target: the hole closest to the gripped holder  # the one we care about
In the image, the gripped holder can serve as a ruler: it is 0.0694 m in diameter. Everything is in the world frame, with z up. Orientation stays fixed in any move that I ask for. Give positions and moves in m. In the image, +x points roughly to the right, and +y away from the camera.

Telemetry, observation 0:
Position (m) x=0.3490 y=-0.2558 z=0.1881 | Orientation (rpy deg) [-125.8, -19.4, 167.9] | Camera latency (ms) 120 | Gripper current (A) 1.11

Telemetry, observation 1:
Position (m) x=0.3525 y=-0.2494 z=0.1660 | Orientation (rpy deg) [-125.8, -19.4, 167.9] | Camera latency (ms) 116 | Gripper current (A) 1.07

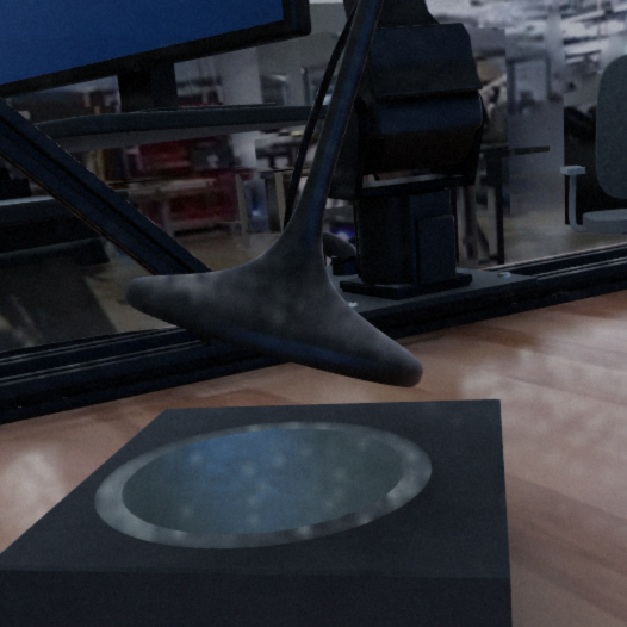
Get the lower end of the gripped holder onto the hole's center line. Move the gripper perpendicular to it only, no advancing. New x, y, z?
x=0.3457 y=-0.2357 z=0.1660
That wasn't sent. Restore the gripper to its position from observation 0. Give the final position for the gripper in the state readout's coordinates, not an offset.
x=0.3490 y=-0.2558 z=0.1881
